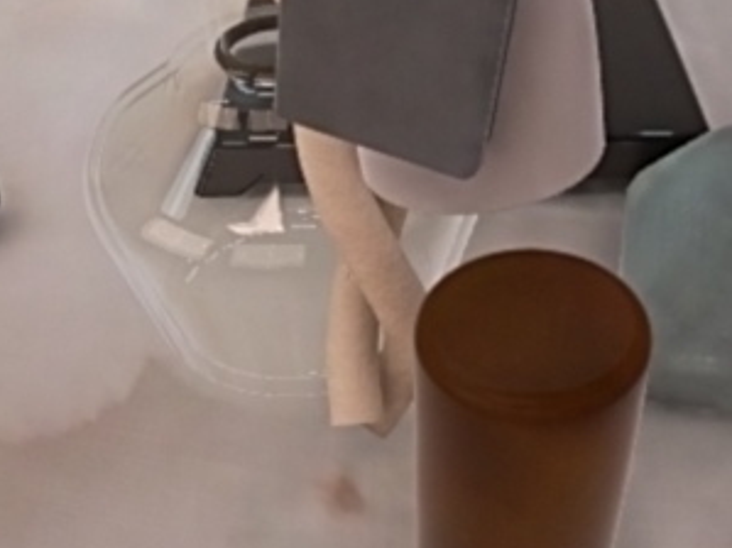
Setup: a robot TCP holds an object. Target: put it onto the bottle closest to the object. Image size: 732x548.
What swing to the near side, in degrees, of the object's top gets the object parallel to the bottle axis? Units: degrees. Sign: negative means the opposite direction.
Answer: +7
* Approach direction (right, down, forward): [0.10, 0.82, 0.57]
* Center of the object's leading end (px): [482, 153]

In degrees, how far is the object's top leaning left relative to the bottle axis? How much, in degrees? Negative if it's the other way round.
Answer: +8

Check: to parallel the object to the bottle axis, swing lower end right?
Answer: No
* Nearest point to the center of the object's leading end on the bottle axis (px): [544, 174]
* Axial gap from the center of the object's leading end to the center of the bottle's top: 22.1 mm

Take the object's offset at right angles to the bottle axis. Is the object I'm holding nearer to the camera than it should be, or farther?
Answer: It's farther than it should be.

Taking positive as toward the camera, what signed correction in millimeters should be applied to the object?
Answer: +4.0 mm
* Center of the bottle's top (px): [535, 314]
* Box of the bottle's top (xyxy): [420, 242, 649, 398]
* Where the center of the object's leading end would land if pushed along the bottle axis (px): [479, 291]
